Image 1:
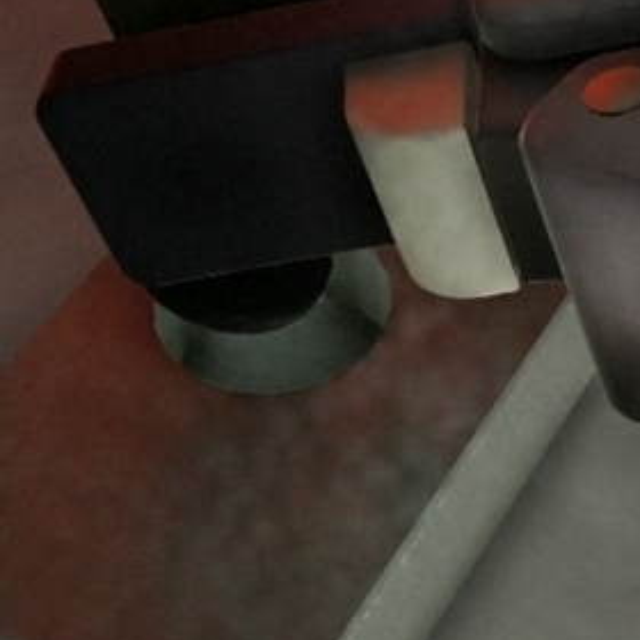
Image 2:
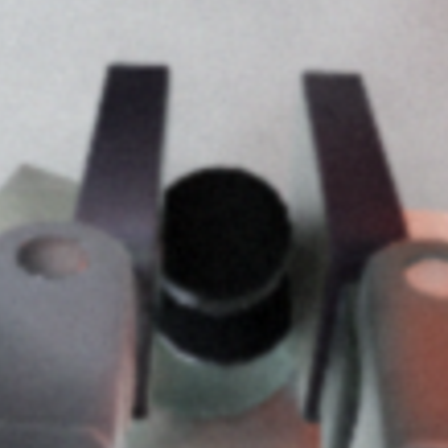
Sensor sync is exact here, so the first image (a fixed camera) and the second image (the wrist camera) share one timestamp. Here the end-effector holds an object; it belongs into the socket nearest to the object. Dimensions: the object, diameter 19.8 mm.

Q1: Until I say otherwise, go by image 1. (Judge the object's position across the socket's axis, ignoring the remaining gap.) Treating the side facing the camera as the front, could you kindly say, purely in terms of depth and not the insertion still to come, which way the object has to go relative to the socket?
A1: Toward the front
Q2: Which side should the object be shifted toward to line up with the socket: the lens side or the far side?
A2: the lens side
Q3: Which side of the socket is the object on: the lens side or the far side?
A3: the far side
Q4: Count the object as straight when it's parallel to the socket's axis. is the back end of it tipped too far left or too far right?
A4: right
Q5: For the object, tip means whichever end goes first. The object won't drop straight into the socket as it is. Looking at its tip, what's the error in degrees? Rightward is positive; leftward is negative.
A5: -19°
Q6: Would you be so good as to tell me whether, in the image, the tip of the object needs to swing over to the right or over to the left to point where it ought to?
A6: It needs to swing 19° over to the right.
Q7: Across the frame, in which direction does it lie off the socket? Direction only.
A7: left
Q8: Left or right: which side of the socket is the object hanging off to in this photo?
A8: left
